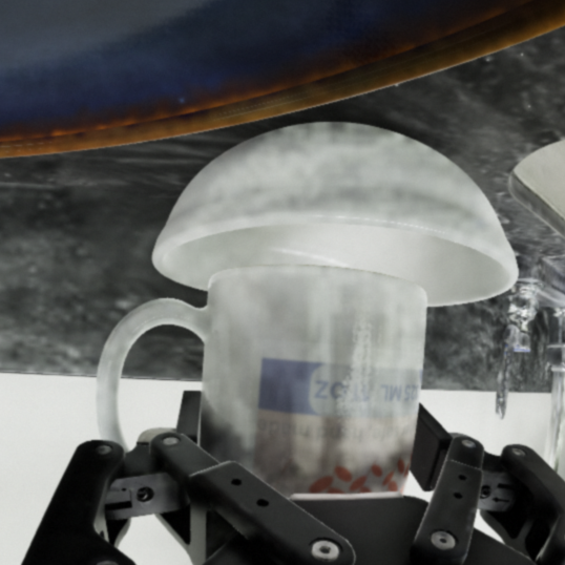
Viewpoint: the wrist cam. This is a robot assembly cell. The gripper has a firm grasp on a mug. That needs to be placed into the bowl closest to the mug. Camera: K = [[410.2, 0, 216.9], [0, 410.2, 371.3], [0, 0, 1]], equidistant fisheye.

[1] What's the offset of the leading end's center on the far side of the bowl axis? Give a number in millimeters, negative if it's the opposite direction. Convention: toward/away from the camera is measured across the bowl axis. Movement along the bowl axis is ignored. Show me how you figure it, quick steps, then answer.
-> Leading end at (318, 286), bowl at (335, 281)
Gap along the axis ≈ 3.9 mm
Pushed straight in, it lands at (318, 276)
Its miss has a component of 4.3 px to the near side
Scale that way ≈ 0.54 px/mm
Offset = 4.3 / 0.54 = 8.0 mm
Answer: -8.0
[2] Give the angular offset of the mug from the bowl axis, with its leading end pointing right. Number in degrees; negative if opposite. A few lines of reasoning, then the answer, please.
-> Leading end at (318, 286)
50 mm back along its center line: (308, 418)
If it were straight, that would be at (310, 419)
The difference has a component of 2.5 px left
At about 2.64 px/mm, that's 2.5 / 2.64 = 0.9 mm
Its rear end leans asin(0.9 / 50) = 1° that way, so its leading end points right
Answer: +1
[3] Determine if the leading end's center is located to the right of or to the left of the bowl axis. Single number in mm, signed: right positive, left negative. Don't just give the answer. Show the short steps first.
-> Leading end at (318, 286), bowl at (335, 281)
Gap along the axis ≈ 3.9 mm
Pushed straight in, it lands at (318, 276)
Its miss has a component of 17.0 px left
Scale that way ≈ 2.57 px/mm
Offset = 17.0 / 2.57 = 6.6 mm
Answer: -6.6
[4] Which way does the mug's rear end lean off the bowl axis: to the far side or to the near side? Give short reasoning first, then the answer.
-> If it were straight, the mug would be seen about 79° from end-on
It's seen about 81° from end-on
Its rear end leans 81 - 79 = 2° to the far side, so its leading end points to the near side
Answer: far side
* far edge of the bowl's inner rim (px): (332, 305)
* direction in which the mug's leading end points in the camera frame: [0.07, -1.00, -0.07]
